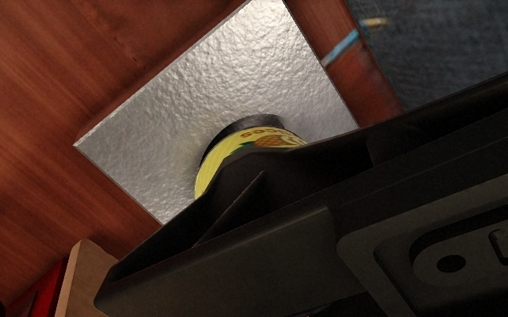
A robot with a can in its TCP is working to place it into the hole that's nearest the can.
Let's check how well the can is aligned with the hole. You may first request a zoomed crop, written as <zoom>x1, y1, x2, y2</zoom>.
<zoom>130, 80, 340, 290</zoom>
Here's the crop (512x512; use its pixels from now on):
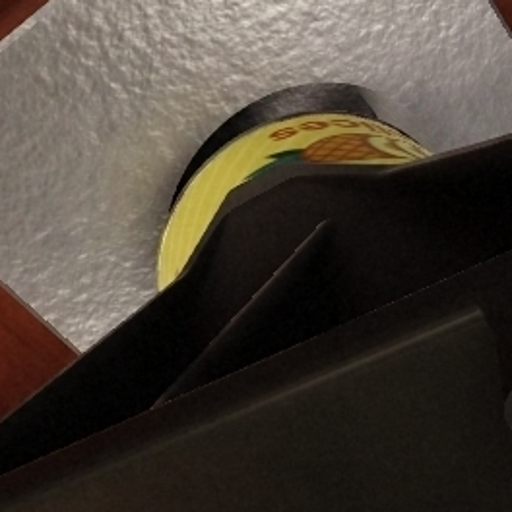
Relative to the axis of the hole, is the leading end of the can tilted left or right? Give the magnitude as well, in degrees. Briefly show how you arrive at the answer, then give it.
Leading end at (314, 263)
10 mm back along its center line: (329, 283)
If it were straight, that would be at (332, 281)
The difference has a component of 2.8 px left
At about 4.85 px/mm, that's 2.8 / 4.85 = 0.6 mm
Its rear end leans asin(0.6 / 10) = 3° that way, so its leading end points right
Answer: right, 3 degrees
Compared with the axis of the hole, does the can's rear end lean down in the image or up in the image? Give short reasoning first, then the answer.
Leading end at (314, 263)
10 mm back along its center line: (329, 283)
If it were straight, that would be at (332, 281)
The difference has a component of 1.3 px down in the image
At about 4.73 px/mm, that's 1.3 / 4.73 = 0.3 mm
Its rear end leans asin(0.3 / 10) = 2° that way, so its leading end points up in the image
Answer: down
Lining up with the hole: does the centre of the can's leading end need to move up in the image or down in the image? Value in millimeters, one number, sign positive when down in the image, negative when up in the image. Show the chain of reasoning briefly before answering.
Leading end at (314, 263), hole at (318, 233)
Gap along the axis ≈ 8.2 mm
Pushed straight in, it lands at (300, 249)
Its miss has a component of 13.6 px down in the image
Scale that way ≈ 4.37 px/mm
Offset = 13.6 / 4.37 = 3.1 mm
Answer: -3.1
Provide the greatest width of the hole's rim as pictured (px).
307 px
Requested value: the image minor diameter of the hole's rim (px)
269 px
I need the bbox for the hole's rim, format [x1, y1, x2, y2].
[165, 82, 454, 372]
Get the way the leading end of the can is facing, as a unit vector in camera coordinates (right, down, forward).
[-0.28, -0.32, 0.91]
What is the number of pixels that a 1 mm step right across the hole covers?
4.4
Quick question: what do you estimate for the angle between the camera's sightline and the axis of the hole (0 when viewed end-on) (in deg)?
29 degrees
